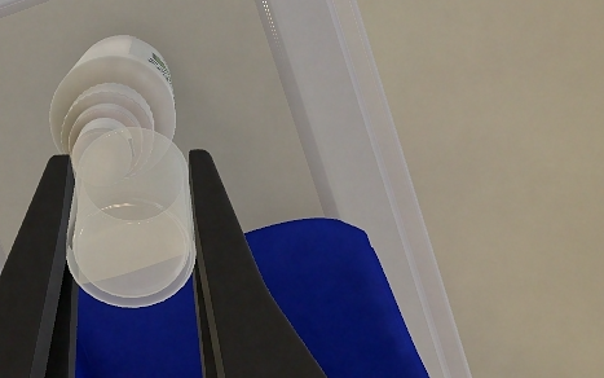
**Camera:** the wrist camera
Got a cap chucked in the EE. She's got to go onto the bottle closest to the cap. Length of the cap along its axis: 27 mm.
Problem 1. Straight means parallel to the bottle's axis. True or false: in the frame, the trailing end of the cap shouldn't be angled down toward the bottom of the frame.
True
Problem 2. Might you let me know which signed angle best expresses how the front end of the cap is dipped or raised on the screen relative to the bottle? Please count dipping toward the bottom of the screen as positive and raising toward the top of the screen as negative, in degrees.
-14°
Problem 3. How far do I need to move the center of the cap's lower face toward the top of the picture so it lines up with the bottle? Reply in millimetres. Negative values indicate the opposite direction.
-3
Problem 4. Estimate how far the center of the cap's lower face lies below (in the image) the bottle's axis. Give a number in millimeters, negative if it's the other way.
-3
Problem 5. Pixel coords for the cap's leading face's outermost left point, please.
[76, 176]
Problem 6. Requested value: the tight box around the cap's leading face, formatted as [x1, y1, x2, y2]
[77, 126, 188, 224]
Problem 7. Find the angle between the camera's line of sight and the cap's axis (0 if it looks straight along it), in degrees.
29
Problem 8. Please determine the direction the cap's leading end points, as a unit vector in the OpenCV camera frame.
[0.03, -0.40, 0.92]
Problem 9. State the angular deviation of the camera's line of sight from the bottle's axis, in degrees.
14
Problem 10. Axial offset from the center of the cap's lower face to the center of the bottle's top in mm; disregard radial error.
Unclear when looking along the axis: probably 12 to 31 mm. A look from the side would settle it.
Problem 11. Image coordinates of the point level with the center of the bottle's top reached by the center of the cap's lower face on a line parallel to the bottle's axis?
[135, 147]
